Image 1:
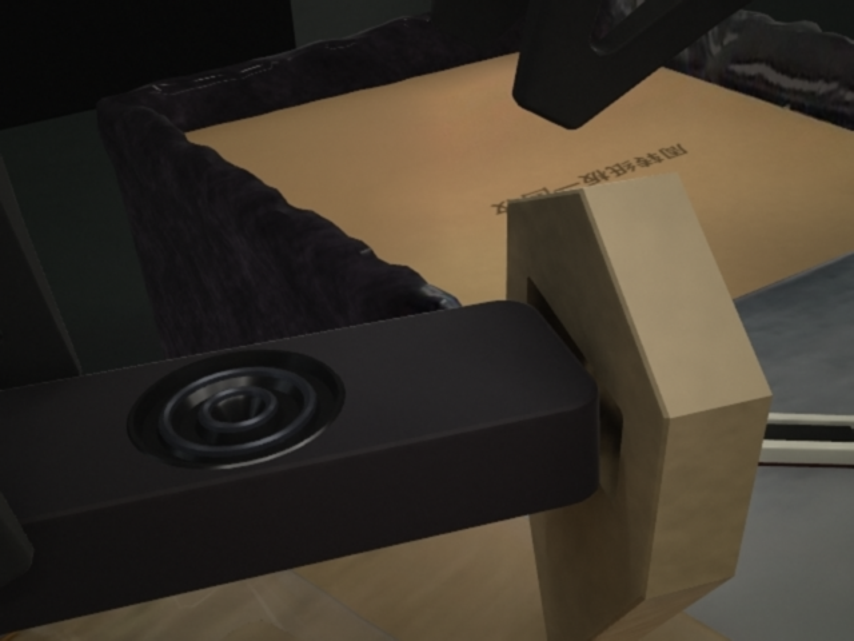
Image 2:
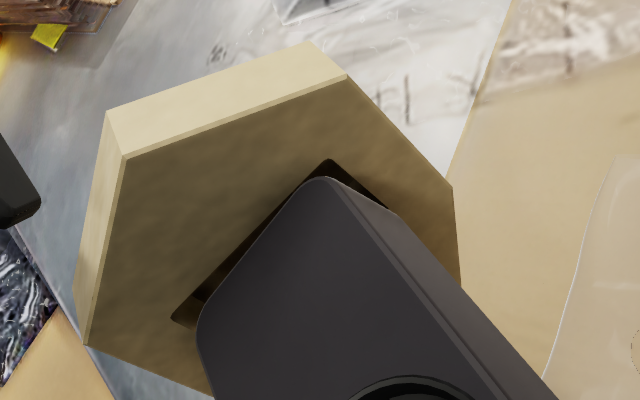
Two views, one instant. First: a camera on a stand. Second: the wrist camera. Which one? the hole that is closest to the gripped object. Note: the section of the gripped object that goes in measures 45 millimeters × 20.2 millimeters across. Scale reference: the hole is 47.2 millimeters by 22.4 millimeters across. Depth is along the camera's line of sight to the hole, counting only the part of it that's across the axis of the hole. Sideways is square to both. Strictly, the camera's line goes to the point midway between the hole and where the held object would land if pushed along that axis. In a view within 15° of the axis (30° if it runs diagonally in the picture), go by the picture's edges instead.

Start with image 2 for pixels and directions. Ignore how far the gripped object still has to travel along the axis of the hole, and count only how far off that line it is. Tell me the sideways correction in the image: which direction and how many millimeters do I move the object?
Left, 1 mm

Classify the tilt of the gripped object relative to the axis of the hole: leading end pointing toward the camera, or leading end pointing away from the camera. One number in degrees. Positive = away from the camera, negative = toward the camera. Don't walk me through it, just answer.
1

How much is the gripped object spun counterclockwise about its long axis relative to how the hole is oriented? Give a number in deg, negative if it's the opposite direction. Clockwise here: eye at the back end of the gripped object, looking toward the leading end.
8

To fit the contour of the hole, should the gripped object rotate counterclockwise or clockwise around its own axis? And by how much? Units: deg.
clockwise, 8°

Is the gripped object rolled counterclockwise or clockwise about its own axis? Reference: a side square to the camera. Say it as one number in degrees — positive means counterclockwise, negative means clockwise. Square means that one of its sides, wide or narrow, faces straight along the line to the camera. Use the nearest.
27

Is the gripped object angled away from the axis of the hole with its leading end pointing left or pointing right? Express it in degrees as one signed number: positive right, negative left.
1
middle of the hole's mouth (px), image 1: [568, 383]
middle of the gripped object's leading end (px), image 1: [568, 385]
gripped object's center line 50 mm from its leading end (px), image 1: [313, 433]
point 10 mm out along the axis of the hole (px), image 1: [519, 393]
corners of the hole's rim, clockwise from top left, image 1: [527, 272], [624, 414], [614, 508], [524, 358]
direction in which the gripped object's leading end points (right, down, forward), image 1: [0.97, -0.16, 0.20]
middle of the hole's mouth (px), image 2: [281, 261]
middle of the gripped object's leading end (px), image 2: [284, 259]
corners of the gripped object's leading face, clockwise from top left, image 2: [305, 171], [371, 210], [265, 335], [194, 310]
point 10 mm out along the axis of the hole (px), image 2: [298, 291]
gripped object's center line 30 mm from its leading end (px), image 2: [342, 361]
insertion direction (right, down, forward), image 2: [-0.40, -0.53, 0.75]
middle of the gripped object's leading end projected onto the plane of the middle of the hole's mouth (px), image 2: [283, 258]
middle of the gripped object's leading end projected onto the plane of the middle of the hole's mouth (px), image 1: [570, 385]
